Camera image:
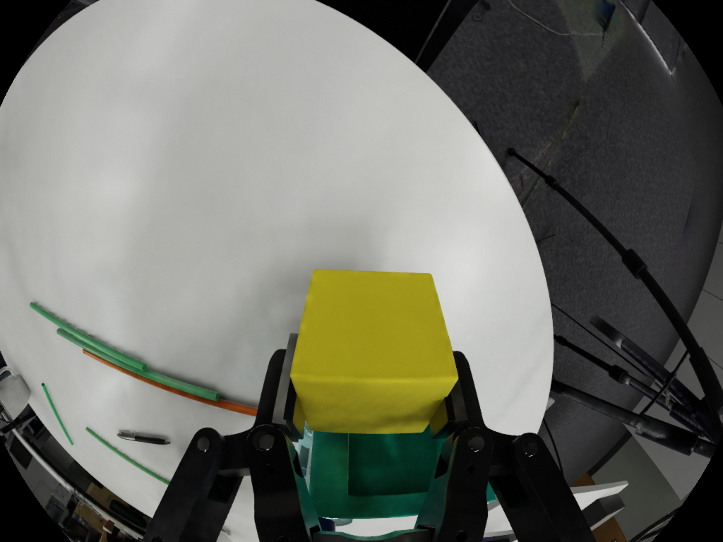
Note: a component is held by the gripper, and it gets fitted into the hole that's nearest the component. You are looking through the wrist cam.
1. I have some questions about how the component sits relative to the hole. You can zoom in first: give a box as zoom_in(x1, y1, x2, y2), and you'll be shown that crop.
zoom_in(210, 230, 520, 540)
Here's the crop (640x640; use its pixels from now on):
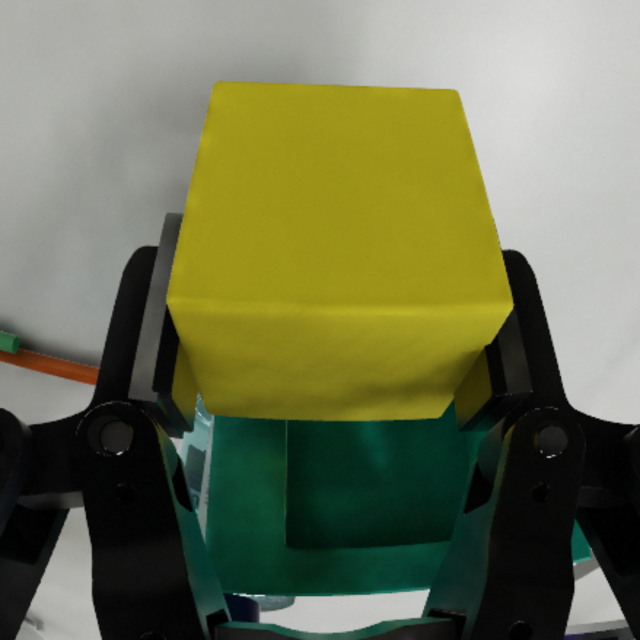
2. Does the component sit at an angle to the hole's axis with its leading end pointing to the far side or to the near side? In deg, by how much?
near side, 1°
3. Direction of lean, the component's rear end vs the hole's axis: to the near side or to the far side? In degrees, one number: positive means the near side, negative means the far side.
-1
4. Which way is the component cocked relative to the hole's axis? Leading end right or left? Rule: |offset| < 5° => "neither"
neither
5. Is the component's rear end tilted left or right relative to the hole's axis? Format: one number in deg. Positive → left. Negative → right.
0
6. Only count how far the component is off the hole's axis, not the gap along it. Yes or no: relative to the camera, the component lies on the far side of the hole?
Yes
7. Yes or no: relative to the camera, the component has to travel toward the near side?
Yes
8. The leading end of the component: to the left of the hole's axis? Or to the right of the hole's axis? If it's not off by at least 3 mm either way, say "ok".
left
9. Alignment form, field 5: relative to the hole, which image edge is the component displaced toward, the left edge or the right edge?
Left edge
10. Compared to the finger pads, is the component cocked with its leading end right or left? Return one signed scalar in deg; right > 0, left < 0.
0
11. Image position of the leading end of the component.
[325, 320]
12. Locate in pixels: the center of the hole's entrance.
[397, 439]
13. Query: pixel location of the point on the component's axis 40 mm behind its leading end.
[336, 213]
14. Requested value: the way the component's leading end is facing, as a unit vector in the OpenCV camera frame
[-0.03, 0.79, 0.62]
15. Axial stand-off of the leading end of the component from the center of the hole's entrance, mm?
11 mm
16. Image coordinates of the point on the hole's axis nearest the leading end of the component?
[406, 425]
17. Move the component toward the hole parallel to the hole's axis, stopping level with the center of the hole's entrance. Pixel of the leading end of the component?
[322, 340]
